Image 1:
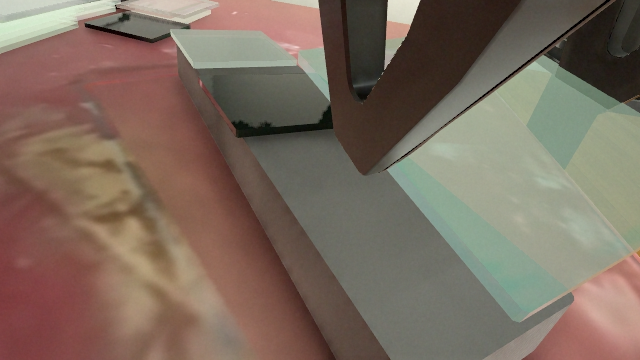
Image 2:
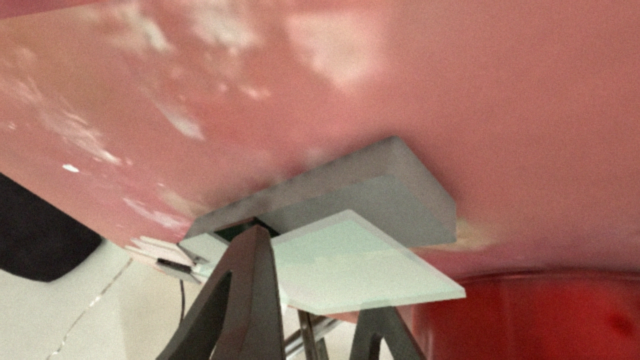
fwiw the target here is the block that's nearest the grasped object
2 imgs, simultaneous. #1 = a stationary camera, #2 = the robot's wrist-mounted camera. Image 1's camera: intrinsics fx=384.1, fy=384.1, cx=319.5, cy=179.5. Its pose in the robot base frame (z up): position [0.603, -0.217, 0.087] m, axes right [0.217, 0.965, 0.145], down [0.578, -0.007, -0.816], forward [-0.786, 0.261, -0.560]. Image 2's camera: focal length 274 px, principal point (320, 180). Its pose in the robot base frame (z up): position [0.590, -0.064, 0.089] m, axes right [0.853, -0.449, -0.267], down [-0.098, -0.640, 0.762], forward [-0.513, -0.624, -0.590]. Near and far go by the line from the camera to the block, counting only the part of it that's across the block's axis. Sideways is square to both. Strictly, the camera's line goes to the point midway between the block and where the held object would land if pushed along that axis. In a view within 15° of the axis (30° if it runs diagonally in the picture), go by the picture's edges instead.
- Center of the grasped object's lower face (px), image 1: (498, 121)
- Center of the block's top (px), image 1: (383, 206)
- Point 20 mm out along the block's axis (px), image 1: (401, 145)
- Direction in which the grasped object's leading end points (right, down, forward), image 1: [-0.11, 0.70, 0.70]
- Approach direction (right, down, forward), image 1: [-0.15, 0.82, 0.56]
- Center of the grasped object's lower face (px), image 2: (329, 277)
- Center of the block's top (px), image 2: (342, 227)
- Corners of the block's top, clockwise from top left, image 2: (253, 216), (396, 170), (458, 242), (314, 258)
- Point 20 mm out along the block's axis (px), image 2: (333, 264)
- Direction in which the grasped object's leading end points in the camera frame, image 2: [0.09, -0.78, 0.62]
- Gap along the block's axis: 32 mm
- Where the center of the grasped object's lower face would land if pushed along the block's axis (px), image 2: (347, 207)
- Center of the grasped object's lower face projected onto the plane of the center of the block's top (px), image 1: (451, 226)
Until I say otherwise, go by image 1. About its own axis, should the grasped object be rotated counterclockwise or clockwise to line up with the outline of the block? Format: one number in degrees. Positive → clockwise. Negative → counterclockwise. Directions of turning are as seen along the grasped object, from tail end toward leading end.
0
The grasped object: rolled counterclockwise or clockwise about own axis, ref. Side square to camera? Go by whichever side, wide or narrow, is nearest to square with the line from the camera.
Clockwise
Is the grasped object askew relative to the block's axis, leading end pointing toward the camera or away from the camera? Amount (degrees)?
Away, 10°
